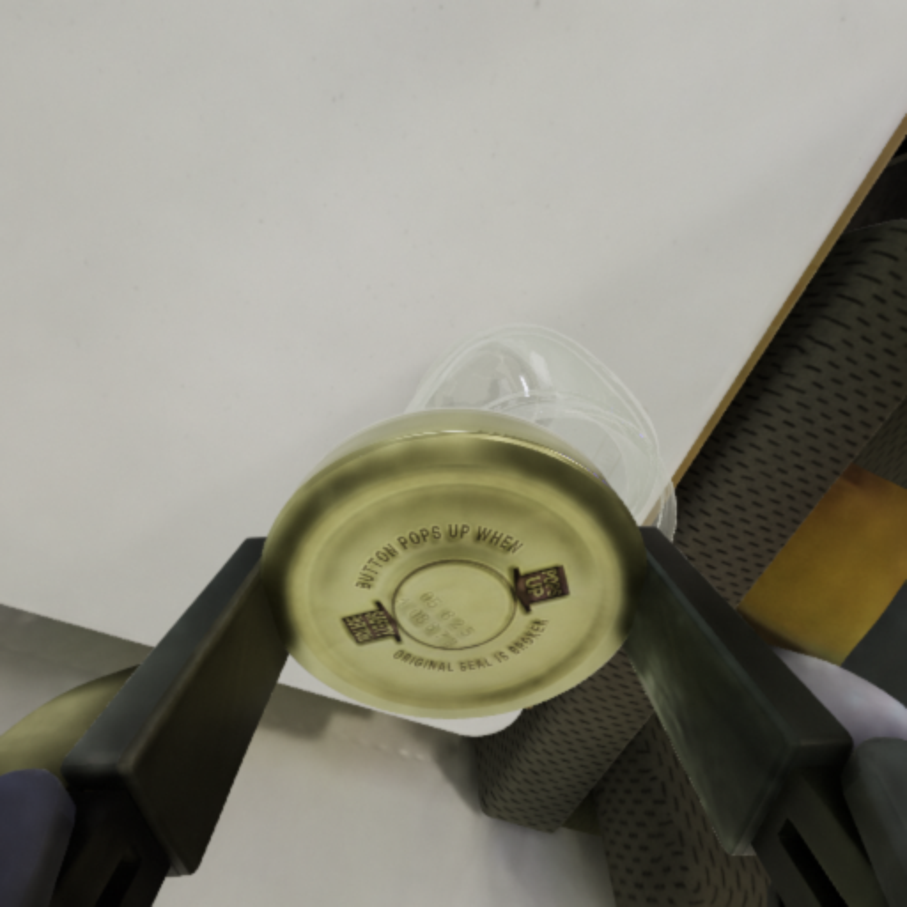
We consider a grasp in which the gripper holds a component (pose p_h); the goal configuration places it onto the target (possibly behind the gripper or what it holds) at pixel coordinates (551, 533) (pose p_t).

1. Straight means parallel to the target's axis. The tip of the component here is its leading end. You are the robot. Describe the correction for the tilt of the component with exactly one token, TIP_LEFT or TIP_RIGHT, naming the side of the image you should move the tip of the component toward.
TIP_LEFT
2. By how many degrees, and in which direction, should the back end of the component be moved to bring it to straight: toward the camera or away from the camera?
7°, toward the camera
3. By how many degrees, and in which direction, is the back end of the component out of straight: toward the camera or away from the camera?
7°, away from the camera
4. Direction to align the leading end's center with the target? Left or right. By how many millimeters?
Right, 21 mm
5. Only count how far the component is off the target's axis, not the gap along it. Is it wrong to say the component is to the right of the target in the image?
Yes
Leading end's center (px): [454, 564]
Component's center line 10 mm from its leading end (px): [455, 605]
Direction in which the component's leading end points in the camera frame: [-0.02, -0.43, 0.90]
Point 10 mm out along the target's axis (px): [565, 559]
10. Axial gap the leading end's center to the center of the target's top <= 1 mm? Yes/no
No
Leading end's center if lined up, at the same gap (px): [565, 560]
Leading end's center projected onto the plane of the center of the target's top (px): [453, 537]
